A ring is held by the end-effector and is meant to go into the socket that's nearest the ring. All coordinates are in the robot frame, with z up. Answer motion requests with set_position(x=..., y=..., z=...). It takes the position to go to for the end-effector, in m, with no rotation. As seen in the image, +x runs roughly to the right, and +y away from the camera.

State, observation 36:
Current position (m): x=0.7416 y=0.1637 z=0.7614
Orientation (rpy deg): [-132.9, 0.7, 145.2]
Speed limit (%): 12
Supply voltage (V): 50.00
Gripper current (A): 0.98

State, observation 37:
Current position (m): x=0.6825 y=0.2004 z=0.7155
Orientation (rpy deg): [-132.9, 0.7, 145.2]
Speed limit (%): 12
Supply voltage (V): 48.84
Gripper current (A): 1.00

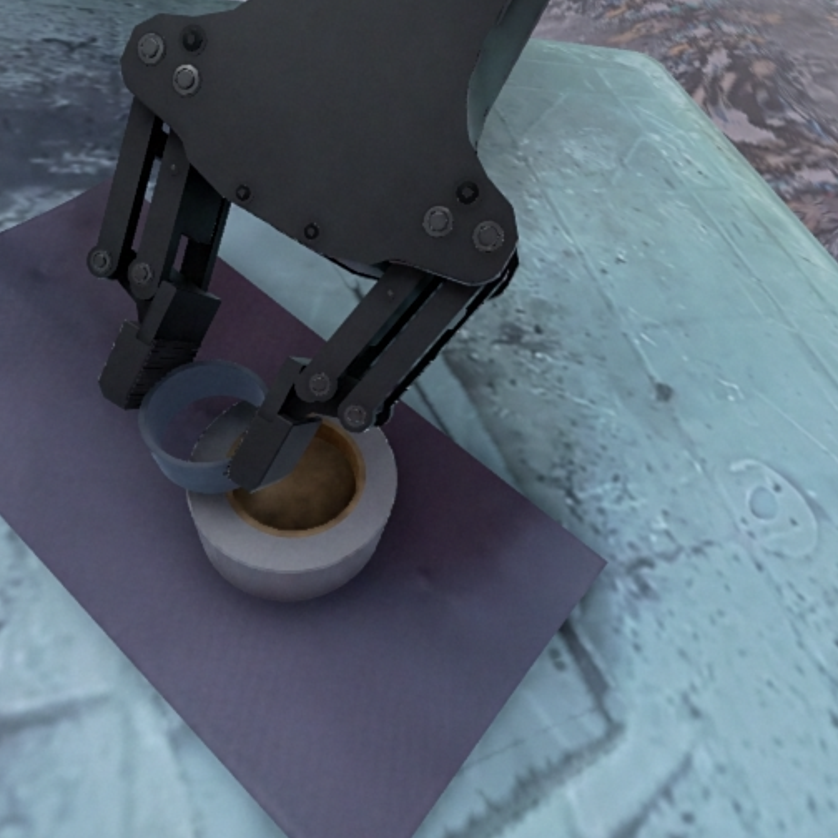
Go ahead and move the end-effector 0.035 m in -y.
set_position(x=0.6825, y=0.1654, z=0.7155)
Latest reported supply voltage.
48.84 V
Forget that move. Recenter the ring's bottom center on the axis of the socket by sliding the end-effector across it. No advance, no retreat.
set_position(x=0.7024, y=0.1933, z=0.7155)
